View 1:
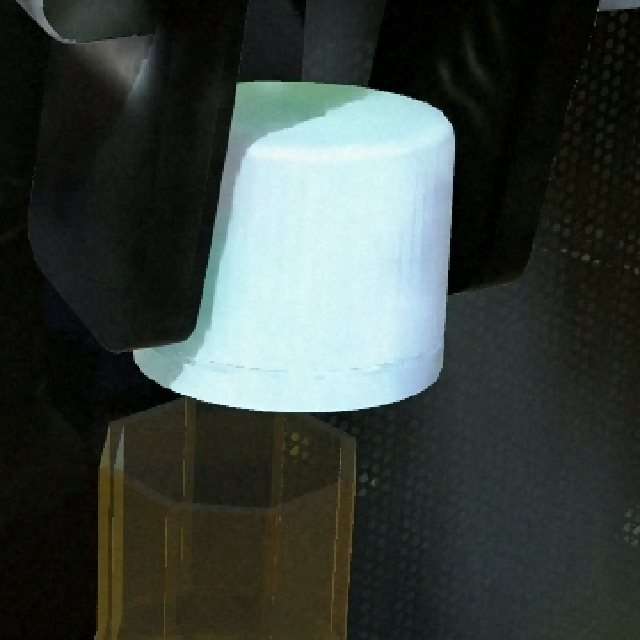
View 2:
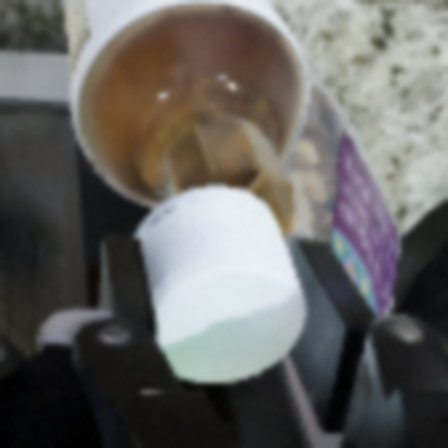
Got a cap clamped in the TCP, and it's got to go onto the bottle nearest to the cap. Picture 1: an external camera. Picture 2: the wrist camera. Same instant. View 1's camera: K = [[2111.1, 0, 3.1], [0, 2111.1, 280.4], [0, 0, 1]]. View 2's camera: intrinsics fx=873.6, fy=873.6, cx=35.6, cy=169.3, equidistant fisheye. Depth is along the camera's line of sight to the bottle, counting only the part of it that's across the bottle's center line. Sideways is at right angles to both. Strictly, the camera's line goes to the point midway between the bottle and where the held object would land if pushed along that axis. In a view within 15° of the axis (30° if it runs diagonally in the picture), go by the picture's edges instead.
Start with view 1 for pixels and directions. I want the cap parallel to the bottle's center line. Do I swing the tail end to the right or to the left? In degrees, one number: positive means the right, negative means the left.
0.3
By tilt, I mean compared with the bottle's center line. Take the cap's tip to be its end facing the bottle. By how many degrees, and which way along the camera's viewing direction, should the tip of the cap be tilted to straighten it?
5.3° away from the camera
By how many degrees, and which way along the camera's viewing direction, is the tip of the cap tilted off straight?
5.3° toward the camera
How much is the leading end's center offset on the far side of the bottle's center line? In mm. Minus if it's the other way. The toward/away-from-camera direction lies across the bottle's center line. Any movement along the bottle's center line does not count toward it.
6.7
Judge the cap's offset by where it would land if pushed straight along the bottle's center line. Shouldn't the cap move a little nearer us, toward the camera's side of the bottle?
Yes
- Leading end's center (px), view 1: (286, 358)
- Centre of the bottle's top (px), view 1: (228, 452)
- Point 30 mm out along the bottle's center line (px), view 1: (238, 156)
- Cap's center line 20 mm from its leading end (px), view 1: (294, 158)
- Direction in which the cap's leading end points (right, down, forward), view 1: [0.00, 0.96, 0.30]
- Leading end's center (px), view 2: (205, 247)
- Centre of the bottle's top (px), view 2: (238, 217)
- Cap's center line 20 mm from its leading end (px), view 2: (218, 316)
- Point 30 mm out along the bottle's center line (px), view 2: (271, 306)
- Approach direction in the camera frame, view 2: [-0.01, -0.49, 0.87]
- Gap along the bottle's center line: 7.1 mm
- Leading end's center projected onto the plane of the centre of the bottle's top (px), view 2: (200, 228)
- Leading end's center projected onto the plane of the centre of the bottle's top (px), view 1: (283, 424)
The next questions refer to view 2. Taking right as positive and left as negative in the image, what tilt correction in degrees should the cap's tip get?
-4.2°
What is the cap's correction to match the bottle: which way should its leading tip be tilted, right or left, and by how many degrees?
Left, 4.2 degrees
